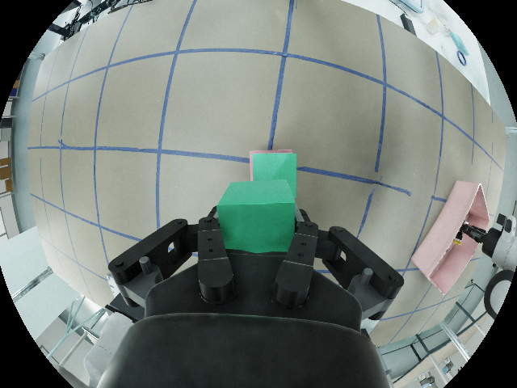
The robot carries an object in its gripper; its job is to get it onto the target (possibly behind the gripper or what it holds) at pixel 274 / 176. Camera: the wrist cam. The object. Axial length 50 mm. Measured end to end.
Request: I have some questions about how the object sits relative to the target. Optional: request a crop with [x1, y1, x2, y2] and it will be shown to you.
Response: [200, 130, 340, 270]
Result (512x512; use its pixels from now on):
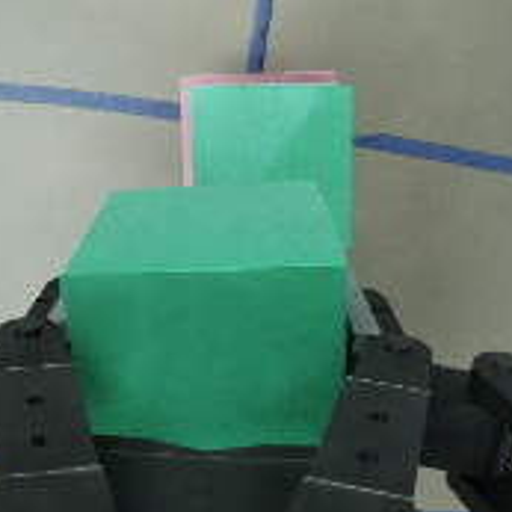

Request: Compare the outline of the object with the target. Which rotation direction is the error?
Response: Counterclockwise

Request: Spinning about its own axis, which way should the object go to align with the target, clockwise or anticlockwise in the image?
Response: It should go clockwise.

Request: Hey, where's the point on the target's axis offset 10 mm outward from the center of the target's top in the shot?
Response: (275, 174)

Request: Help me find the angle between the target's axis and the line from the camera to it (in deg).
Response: 8 degrees

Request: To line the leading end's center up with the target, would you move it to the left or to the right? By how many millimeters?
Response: Right, 15.4 mm

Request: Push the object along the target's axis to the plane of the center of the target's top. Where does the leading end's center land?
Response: (221, 239)

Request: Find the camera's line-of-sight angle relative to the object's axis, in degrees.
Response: 24 degrees

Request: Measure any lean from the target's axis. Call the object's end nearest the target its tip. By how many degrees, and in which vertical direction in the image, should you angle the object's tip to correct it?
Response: 7° down

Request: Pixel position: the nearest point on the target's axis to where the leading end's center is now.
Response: (281, 191)

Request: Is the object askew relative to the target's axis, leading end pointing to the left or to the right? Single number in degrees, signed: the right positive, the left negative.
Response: 0

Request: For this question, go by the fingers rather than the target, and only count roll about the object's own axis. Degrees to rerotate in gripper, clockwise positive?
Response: +6°

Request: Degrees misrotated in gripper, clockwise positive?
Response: -6°

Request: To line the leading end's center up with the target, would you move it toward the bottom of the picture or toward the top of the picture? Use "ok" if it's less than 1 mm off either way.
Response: Up

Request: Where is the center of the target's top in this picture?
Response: (273, 170)

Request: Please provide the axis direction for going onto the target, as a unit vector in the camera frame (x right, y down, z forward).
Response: [0.03, -0.23, 0.97]
